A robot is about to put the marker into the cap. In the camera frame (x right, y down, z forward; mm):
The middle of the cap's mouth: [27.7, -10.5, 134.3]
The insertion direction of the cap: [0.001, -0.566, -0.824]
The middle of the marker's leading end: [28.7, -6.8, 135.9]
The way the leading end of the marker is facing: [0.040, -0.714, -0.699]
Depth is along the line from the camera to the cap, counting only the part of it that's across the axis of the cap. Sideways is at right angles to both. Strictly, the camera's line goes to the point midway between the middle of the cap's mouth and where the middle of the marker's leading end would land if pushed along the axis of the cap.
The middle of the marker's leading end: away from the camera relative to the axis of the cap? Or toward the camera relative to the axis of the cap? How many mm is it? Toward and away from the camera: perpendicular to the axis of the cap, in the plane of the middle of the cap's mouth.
Toward, 1.7 mm
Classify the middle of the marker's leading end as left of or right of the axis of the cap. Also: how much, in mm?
Right, 1.6 mm
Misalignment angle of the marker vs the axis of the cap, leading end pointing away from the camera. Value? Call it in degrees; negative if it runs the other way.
11
